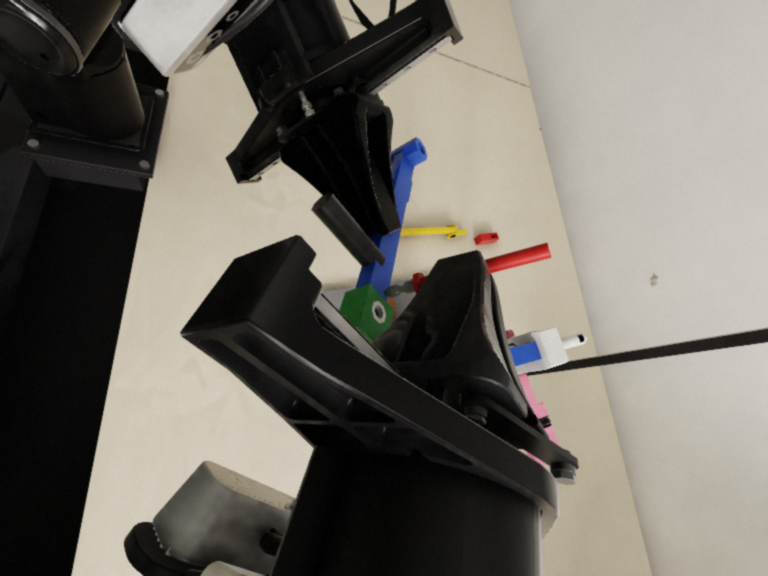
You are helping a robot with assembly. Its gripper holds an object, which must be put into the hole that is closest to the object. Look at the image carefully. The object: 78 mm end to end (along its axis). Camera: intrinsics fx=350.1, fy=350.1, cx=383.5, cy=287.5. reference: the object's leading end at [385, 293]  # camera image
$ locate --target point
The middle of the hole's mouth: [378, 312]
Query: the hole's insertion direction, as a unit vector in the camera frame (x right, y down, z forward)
[-0.81, 0.26, 0.52]
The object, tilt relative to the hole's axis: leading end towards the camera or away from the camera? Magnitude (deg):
Towards, 2 degrees
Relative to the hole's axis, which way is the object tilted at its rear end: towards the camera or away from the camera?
Away
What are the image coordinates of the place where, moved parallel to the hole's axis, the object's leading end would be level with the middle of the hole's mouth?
[380, 295]
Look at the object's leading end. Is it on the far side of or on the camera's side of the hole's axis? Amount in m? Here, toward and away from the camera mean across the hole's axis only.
Far side, 0.0055 m
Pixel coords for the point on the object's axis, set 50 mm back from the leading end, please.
[481, 268]
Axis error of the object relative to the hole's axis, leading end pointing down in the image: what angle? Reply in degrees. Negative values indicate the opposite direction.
-2
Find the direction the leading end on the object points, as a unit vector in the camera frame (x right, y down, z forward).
[-0.84, 0.23, 0.49]
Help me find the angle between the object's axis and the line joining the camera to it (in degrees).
60 degrees
